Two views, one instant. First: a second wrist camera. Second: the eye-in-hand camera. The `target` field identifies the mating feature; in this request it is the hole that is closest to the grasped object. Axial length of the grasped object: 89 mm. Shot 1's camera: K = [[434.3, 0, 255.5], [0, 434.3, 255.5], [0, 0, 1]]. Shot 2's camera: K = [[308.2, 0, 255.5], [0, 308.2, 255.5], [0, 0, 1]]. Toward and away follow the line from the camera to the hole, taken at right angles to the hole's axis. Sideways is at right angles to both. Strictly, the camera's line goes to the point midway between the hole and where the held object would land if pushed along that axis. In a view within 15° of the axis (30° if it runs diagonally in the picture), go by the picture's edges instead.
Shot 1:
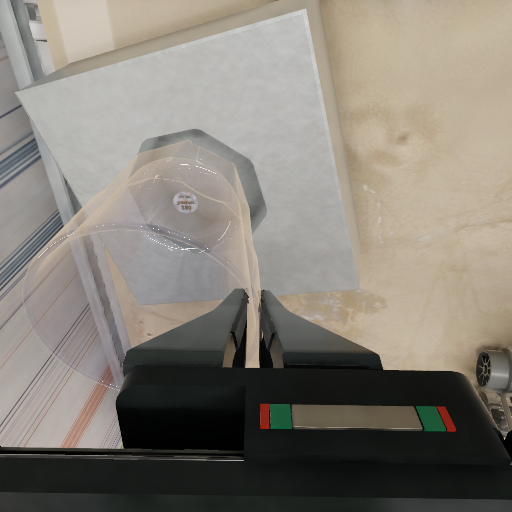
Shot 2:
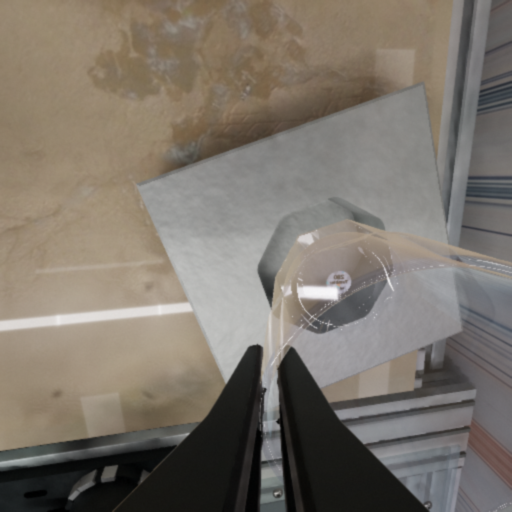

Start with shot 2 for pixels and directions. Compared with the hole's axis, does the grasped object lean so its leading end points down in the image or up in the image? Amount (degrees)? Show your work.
Leading end at (337, 280)
50 mm back along its center line: (370, 331)
If it were straight, that would be at (392, 324)
The difference has a component of 6.2 px down in the image
At about 2.5 px/mm, that's 6.2 / 2.5 = 2.5 mm
Its tail end leans asin(2.5 / 50) = 3° that way, so its leading end points up in the image
Answer: 3° up
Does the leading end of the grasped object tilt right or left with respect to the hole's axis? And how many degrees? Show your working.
Leading end at (337, 280)
50 mm back along its center line: (370, 331)
If it were straight, that would be at (392, 324)
The difference has a component of 20.3 px left
At about 2.55 px/mm, that's 20.3 / 2.55 = 8.0 mm
Its tail end leans asin(8.0 / 50) = 9° that way, so its leading end points right
Answer: 9° right
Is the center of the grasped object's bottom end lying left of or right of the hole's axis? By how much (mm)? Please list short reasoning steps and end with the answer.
Leading end at (337, 280), hole at (327, 269)
Gap along the axis ≈ 8.2 mm
Pushed straight in, it lands at (331, 275)
Its miss has a component of 4.0 px right
Scale that way ≈ 1.76 px/mm
Offset = 4.0 / 1.76 = 2.3 mm
Answer: 2.3 mm right
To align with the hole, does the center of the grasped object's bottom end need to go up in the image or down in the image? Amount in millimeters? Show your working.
Leading end at (337, 280), hole at (327, 269)
Gap along the axis ≈ 8.2 mm
Pushed straight in, it lands at (331, 275)
Its miss has a component of 6.2 px down in the image
Scale that way ≈ 1.76 px/mm
Offset = 6.2 / 1.76 = 3.5 mm
Answer: 3.5 mm up
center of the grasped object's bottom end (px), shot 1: (186, 199)
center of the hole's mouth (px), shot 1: (196, 197)
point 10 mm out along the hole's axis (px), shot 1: (190, 207)
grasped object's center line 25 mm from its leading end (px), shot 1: (177, 225)
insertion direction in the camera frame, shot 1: [0.20, -0.61, 0.76]
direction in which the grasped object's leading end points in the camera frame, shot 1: [0.04, -0.59, 0.80]
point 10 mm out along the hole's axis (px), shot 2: (335, 275)
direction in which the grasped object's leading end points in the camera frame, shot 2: [0.01, -0.30, 0.95]
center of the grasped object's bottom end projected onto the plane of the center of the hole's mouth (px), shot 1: (191, 191)
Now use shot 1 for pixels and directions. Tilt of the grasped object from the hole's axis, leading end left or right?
left
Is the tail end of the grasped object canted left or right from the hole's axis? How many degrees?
7° right
